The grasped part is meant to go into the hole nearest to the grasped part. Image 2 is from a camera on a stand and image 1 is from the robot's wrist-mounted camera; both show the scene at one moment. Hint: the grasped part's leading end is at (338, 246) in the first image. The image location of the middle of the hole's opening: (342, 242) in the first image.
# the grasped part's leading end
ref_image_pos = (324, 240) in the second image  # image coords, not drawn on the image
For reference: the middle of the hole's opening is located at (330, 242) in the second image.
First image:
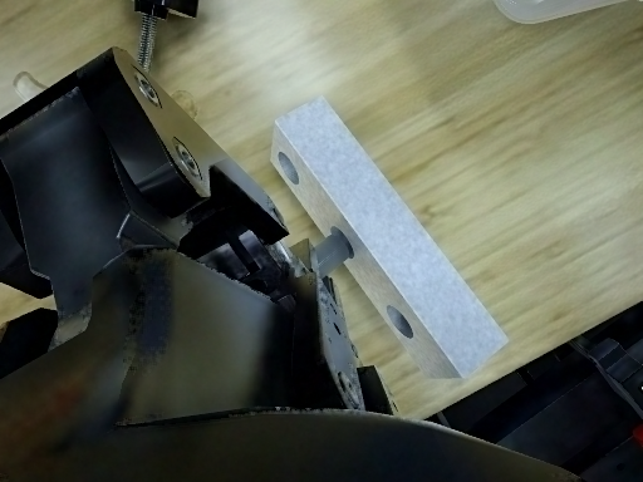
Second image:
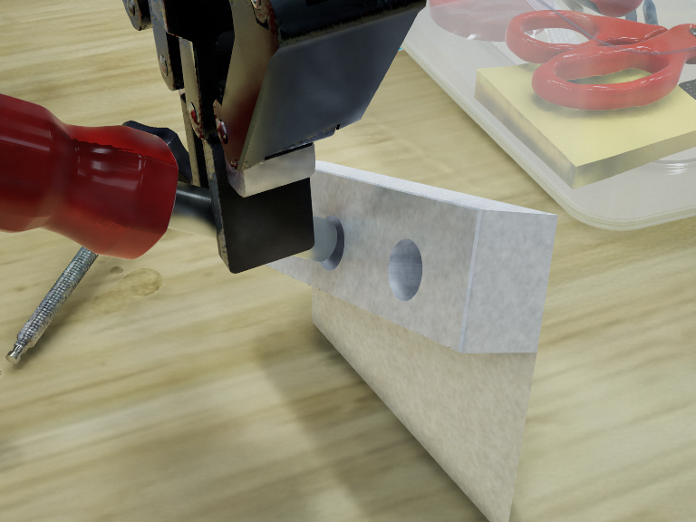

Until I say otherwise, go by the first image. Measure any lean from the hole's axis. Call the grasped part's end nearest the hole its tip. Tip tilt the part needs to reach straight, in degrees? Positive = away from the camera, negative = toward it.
-10°
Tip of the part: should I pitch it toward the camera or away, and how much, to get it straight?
Toward, 10°
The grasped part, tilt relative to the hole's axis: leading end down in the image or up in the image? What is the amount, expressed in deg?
5 deg up
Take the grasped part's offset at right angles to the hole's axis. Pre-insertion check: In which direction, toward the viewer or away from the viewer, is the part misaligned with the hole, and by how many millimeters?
Toward the viewer, 0.6 mm
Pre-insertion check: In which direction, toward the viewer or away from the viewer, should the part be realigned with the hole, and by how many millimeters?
Away from the viewer, 0.6 mm
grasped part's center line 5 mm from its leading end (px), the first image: (329, 254)
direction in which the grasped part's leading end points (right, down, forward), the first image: [0.70, -0.55, 0.46]
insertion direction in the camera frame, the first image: [0.80, -0.52, 0.29]
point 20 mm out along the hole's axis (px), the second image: (260, 239)
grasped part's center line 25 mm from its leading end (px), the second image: (243, 221)
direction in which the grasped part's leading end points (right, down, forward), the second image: [0.77, 0.18, 0.61]
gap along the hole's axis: 2.1 mm
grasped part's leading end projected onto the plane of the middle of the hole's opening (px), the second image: (331, 241)
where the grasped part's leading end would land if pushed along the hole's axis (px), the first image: (343, 243)
